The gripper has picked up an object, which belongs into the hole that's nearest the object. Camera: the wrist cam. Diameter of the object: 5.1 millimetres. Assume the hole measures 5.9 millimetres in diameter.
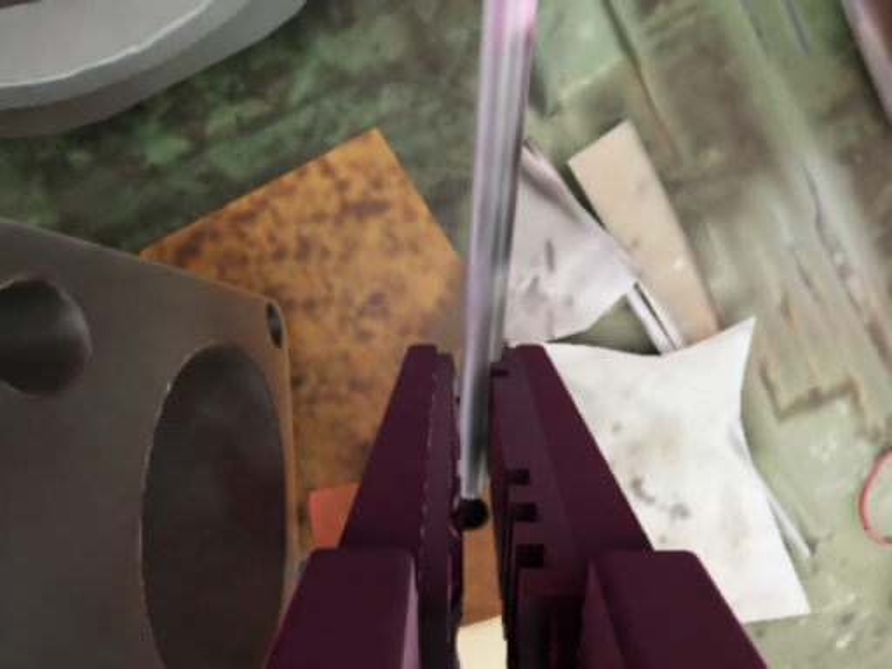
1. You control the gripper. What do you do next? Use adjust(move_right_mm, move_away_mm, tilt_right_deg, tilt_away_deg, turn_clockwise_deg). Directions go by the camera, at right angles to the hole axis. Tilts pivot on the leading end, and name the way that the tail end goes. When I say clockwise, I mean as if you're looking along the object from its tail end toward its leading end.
adjust(-0.2, -0.5, 0, -4, 0)
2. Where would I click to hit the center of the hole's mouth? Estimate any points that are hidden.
[467, 511]
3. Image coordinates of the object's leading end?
[470, 488]
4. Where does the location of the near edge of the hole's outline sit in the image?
[465, 528]
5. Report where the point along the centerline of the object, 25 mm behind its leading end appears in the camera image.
[482, 335]
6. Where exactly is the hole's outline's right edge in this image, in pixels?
[487, 513]
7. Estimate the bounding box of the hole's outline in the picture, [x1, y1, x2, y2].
[447, 496, 486, 528]
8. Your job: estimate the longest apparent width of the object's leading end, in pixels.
35
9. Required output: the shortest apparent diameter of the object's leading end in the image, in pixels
25
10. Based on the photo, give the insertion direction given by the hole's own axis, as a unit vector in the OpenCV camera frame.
[-0.03, 0.87, 0.50]
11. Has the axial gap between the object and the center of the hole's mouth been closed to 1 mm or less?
no
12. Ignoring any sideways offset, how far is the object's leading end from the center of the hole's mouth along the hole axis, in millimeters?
5 mm
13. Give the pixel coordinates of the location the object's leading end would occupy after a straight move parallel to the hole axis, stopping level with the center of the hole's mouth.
[468, 509]
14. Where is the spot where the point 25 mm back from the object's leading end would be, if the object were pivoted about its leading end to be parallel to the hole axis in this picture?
[481, 342]
